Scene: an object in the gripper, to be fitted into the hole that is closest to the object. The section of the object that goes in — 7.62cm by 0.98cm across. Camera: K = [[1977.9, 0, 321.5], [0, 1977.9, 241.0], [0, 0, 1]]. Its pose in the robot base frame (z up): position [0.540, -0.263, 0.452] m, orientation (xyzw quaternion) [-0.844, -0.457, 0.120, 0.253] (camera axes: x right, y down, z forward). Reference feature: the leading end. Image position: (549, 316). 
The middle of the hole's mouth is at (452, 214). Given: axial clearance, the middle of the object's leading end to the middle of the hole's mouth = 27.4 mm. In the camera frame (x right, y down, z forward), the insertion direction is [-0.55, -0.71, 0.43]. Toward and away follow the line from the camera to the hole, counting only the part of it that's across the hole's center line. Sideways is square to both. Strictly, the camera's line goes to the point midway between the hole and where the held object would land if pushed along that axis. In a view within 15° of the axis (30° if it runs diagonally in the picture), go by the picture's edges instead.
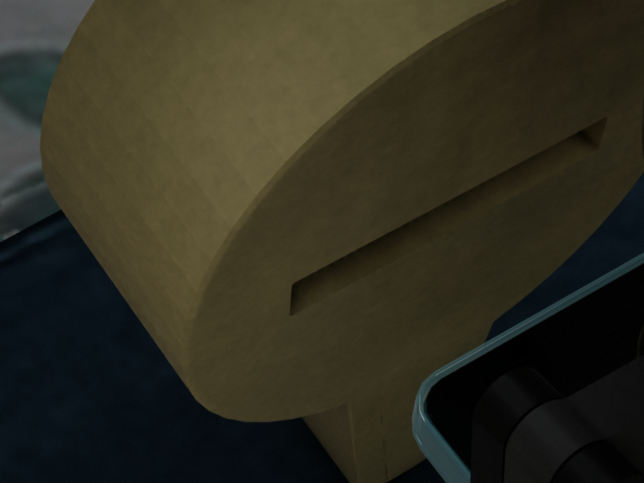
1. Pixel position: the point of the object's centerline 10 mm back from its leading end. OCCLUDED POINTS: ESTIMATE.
(579, 352)

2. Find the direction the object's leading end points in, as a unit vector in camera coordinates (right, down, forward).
[-0.56, -0.70, 0.45]

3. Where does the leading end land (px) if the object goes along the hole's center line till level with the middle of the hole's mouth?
(469, 220)

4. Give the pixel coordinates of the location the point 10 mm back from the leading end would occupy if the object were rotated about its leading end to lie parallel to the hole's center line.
(579, 352)

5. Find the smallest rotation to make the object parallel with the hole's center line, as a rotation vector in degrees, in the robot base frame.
[0, 1, 0]

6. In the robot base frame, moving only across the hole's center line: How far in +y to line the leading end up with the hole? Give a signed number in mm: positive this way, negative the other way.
-5

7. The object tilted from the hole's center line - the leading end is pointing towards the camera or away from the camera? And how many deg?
Away, 0.7 degrees

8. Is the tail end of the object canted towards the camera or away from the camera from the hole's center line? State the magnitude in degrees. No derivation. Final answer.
Towards, 0.7 degrees

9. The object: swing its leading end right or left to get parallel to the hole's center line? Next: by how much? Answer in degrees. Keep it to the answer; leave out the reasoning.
Right, 0.7 degrees

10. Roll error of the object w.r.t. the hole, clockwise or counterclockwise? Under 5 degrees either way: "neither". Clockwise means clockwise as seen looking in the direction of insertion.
neither

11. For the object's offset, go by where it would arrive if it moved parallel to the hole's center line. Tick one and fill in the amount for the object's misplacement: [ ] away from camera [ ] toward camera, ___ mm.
Away from camera, 8 mm

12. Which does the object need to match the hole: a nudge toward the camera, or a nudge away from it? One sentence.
It needs a nudge toward the camera.

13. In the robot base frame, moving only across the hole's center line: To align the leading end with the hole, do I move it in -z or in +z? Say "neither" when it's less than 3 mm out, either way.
+z

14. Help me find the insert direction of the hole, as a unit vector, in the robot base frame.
[-1.00, 0.00, 0.00]

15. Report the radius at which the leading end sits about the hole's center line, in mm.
8 mm
